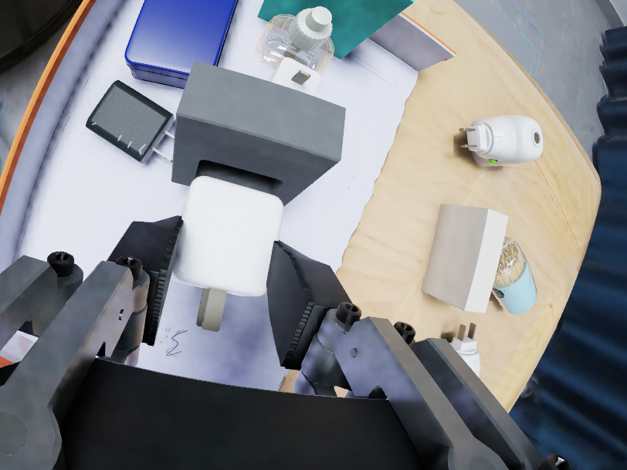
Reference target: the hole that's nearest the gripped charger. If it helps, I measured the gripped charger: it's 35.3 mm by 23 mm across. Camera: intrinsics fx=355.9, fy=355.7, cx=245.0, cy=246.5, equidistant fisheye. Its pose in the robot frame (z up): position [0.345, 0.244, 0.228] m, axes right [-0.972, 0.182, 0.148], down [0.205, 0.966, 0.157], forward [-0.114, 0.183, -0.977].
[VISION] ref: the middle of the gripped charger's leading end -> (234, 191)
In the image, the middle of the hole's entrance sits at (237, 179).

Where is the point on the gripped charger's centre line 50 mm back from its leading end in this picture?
(208, 322)
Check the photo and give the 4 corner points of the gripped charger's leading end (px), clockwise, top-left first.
(199, 171), (283, 195), (263, 208), (190, 188)
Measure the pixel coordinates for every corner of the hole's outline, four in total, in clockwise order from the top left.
(199, 158), (285, 181), (269, 198), (194, 178)
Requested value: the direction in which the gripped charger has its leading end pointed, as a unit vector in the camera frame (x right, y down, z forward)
[0.19, -0.97, 0.18]
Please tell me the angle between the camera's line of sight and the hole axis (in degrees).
68°
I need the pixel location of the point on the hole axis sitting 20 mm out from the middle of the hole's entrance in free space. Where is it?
(228, 222)
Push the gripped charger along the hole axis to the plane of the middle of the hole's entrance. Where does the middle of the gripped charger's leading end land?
(241, 162)
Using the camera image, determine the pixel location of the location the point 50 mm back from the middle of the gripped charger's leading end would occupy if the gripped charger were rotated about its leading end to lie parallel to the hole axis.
(206, 322)
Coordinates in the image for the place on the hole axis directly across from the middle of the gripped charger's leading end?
(231, 205)
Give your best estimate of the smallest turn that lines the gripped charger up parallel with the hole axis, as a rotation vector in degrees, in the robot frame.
[1, 0, -1]
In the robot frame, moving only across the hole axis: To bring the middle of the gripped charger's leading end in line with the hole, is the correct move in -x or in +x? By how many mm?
+x, 0.3 mm
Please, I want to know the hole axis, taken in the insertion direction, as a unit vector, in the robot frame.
[-0.41, -0.86, -0.31]
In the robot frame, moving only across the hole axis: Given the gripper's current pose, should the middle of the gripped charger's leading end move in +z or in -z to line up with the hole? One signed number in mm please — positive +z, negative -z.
-17.6
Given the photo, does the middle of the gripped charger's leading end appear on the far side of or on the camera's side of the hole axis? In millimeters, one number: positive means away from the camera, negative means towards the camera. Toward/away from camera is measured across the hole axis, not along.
-18.7
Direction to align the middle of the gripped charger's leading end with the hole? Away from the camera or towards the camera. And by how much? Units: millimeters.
Away, 18.7 mm
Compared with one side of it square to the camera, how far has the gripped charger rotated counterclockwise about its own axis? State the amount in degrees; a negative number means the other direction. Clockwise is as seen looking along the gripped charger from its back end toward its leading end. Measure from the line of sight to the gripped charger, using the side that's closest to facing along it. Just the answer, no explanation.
-12
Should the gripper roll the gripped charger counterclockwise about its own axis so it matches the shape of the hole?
Yes
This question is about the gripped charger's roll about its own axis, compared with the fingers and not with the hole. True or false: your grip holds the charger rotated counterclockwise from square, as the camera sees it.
False
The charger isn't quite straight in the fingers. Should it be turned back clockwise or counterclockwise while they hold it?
It should be turned back counterclockwise, 6 degrees.
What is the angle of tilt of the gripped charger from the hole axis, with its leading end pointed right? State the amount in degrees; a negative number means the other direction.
-1
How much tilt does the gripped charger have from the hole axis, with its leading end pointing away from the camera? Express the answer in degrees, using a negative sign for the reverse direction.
-1
